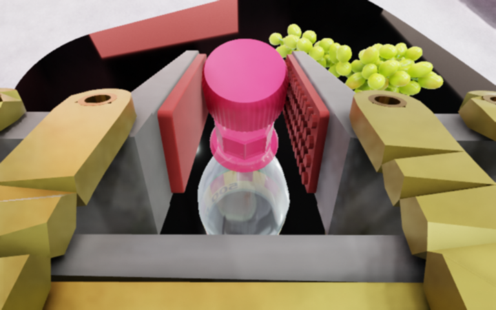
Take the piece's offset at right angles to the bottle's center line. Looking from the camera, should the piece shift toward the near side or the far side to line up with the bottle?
Near side
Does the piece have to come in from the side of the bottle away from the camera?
Yes
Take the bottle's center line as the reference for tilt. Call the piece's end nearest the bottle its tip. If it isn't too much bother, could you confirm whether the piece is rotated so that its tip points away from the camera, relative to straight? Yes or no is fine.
Yes
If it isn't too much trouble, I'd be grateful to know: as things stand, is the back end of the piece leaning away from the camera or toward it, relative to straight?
Toward
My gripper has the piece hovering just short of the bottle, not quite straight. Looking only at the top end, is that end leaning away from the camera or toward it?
Toward the camera.
